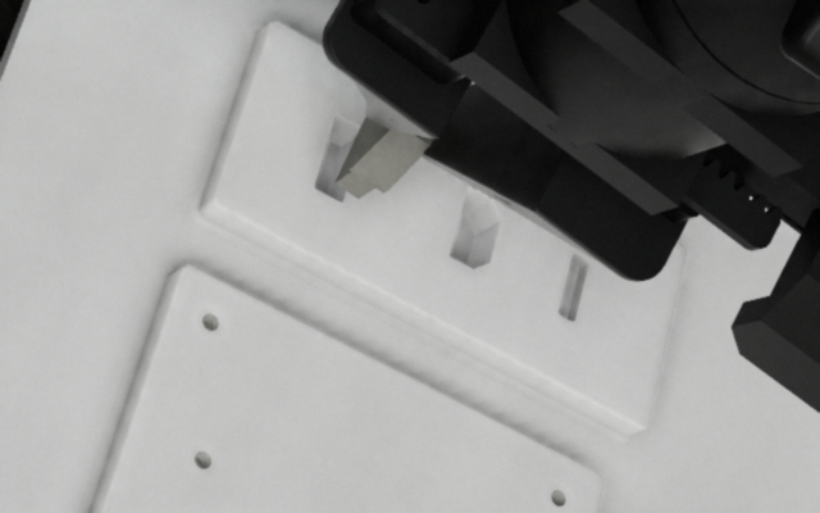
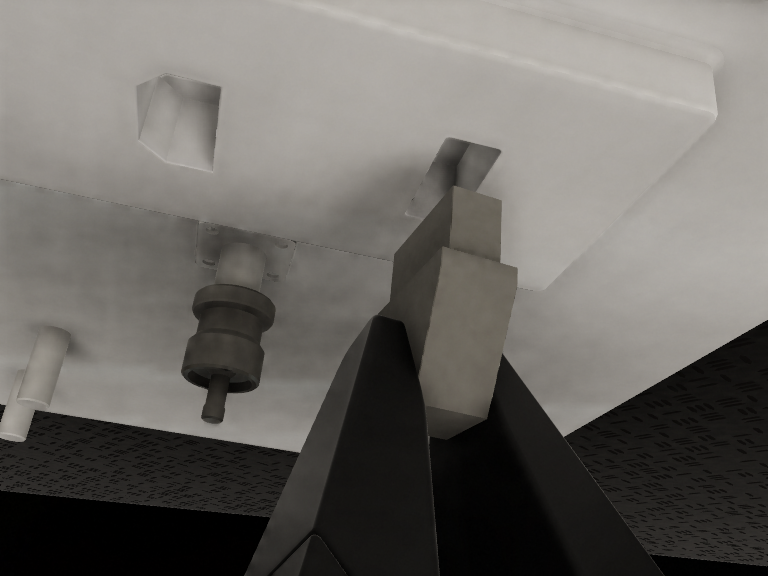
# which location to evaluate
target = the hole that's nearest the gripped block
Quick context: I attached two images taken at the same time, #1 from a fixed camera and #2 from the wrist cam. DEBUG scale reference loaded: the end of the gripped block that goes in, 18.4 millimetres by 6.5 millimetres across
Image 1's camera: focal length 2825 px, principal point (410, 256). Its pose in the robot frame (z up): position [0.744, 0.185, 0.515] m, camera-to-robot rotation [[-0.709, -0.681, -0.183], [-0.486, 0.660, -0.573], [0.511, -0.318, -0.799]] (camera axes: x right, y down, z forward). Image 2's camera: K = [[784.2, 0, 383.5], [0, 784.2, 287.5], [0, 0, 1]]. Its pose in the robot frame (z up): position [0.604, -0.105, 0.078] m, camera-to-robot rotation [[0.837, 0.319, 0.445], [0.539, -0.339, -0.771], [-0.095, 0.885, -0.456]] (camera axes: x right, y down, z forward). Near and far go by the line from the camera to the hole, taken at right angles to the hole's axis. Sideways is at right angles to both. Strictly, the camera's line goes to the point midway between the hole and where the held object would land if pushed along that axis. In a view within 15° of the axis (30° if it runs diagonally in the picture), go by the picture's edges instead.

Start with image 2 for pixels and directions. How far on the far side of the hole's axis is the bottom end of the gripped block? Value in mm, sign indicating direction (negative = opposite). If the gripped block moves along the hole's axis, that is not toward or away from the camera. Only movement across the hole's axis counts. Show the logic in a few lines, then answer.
Image 2: leading end at (444, 229), hole at (449, 185)
Image 1: leading end at (361, 158), hole at (339, 158)
Let g be the gap along the axis, d the offset away from image 2's camera, and s the offset to the right in image 2
s ≈ -0.3 mm
In image 2 it looks 5.6 mm out along the axis: 0.82 g + 0.57 d = 5.6
In image 1 it looks 2.8 mm across the axis (down is positive): -0.75 d - 0.67 s = 2.8
Solving: g = 9.2 mm, d = -3.5 mm
Final answer: -3.5

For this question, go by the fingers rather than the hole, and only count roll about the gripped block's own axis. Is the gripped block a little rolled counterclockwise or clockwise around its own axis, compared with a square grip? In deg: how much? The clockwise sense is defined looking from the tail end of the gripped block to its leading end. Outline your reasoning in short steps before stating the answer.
Across its leading end, its midline runs from (421, 222) to (467, 235)
Square in the fingers, that would run from (421, 222) to (466, 236)
So it's rolled about 1° counterclockwise
Final answer: 1° counterclockwise

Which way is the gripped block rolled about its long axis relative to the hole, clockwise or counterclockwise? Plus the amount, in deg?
7° clockwise
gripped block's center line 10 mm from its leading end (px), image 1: (384, 142)
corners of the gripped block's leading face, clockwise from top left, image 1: (364, 118), (388, 134), (358, 199), (334, 183)
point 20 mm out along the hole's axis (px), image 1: (385, 126)
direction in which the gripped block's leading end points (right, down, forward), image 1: [-0.51, 0.31, 0.81]
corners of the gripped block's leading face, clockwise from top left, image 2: (453, 185), (502, 200), (437, 266), (394, 254)
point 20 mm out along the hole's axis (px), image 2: (440, 316)
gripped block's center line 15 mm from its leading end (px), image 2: (437, 335)
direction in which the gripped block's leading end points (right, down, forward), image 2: [0.09, -0.88, 0.46]
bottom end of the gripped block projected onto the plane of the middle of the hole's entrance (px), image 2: (448, 170)
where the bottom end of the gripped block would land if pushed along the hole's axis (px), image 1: (341, 173)
